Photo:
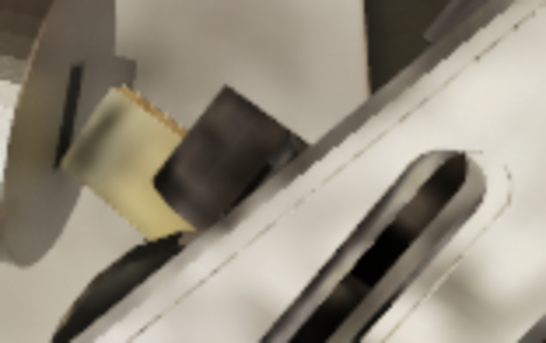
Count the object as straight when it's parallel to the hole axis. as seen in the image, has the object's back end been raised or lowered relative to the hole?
it's been lowered.
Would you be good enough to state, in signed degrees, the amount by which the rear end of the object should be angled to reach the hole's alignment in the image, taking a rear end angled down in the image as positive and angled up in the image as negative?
-24°
